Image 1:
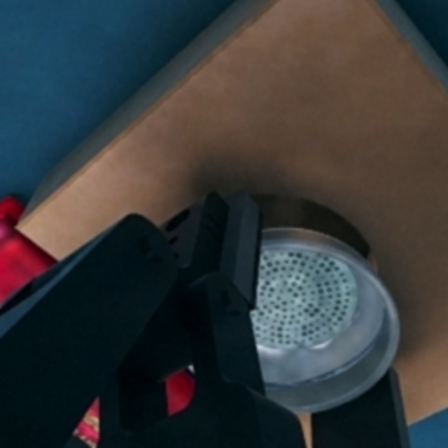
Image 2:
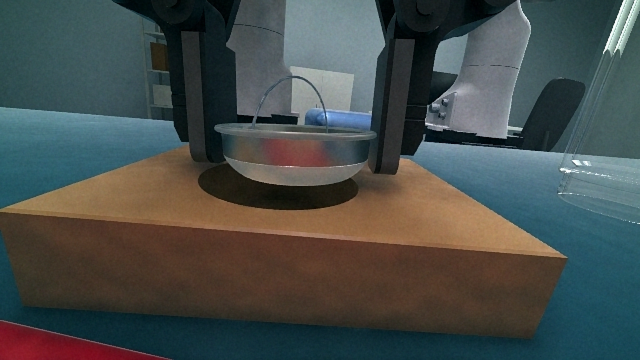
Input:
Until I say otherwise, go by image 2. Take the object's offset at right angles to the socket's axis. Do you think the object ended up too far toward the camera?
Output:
No
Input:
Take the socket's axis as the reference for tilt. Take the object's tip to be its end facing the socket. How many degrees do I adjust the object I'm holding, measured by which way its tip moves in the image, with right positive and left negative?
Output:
-2.7°
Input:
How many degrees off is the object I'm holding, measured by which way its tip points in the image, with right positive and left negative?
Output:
2.7°
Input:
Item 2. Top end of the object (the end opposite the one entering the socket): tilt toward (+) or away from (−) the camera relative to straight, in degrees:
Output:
-3.6°
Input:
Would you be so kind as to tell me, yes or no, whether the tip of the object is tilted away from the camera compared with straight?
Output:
No
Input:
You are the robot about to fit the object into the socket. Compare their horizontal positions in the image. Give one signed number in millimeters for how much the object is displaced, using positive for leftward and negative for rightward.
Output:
-5 mm
